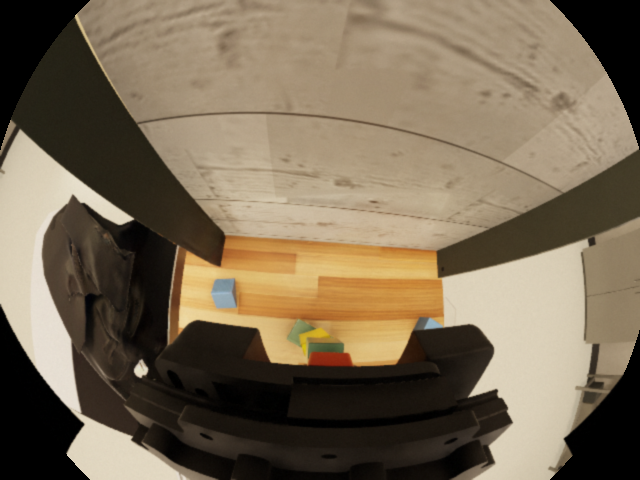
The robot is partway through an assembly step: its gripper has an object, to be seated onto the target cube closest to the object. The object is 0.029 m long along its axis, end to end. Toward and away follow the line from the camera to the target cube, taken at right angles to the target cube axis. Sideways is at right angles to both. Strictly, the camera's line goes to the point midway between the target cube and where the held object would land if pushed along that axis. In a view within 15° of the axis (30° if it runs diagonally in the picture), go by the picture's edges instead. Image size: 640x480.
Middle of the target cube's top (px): (325, 360)
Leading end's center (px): (329, 370)
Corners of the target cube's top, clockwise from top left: (308, 342), (344, 343), (342, 376), (306, 376)
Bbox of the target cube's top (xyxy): [306, 342, 344, 376]
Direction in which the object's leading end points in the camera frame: [0.04, 0.18, 0.98]
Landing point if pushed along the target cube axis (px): (325, 363)
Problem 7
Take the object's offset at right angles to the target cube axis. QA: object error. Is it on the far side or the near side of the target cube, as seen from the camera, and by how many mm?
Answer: Far side, 2.8 mm
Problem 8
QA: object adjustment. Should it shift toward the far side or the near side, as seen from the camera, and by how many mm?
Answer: Near side, 2.8 mm
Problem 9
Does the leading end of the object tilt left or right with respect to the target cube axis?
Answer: Right
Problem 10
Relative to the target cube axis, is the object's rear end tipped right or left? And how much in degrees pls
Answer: Left, 10°
